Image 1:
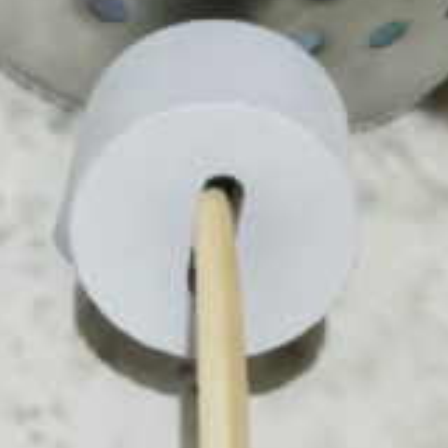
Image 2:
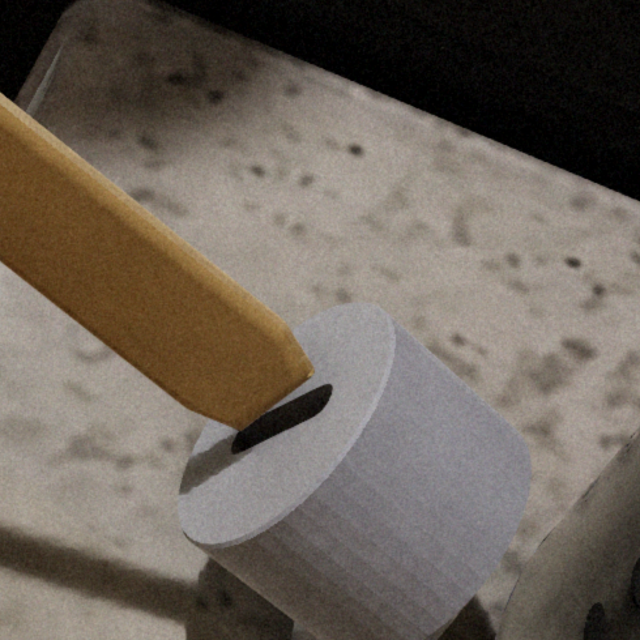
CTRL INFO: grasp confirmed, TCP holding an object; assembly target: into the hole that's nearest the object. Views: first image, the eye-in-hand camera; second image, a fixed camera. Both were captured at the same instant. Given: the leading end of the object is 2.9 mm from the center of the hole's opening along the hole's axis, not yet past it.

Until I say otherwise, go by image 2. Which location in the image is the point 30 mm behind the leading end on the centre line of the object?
(111, 261)
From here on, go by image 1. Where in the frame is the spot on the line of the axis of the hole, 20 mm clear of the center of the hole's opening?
(214, 312)
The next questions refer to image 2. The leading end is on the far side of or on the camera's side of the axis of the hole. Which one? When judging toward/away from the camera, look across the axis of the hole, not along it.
camera's side
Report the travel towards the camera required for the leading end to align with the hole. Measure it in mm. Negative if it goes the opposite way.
-2
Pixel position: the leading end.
(278, 400)
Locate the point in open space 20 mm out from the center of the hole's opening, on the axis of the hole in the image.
(173, 330)
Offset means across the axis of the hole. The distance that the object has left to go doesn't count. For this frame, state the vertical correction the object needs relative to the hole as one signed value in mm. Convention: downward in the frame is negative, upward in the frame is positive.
-2 mm
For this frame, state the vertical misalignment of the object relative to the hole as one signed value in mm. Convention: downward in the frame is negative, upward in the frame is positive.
+2 mm
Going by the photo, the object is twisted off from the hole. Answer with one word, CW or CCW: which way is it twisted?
CCW
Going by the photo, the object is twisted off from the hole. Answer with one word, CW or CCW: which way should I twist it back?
CW
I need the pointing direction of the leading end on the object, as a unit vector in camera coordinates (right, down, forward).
[0.68, 0.61, 0.42]
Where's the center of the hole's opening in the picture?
(280, 419)
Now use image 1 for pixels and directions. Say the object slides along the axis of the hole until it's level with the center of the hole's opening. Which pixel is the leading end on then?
(218, 222)
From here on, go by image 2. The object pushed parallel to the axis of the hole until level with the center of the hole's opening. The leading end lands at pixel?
(293, 413)
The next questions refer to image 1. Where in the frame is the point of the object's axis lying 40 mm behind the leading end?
(217, 394)
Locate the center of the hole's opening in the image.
(214, 238)
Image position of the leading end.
(218, 232)
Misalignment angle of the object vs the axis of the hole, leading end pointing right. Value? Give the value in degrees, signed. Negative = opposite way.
0.3
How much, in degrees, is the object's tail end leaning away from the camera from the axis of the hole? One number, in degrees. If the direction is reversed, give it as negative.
0.3
